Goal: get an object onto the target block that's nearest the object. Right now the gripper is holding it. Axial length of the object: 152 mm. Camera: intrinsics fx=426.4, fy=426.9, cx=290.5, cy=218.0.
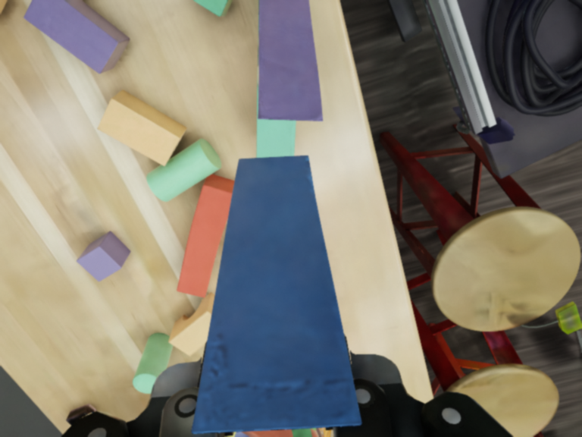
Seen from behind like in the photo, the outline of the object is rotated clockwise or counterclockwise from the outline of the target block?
counterclockwise

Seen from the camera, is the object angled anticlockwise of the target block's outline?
Yes

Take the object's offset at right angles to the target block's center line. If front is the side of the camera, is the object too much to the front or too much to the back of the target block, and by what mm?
Too much to the back, 8.1 mm.
